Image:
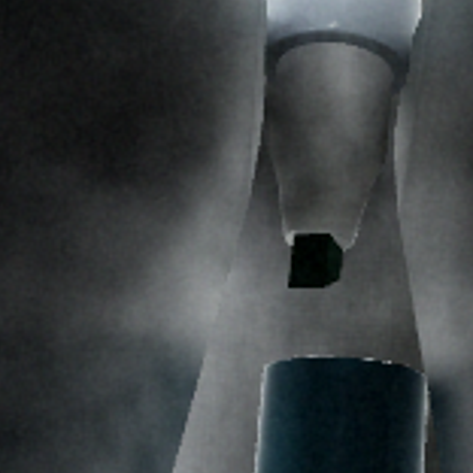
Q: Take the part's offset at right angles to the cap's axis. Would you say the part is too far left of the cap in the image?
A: Yes
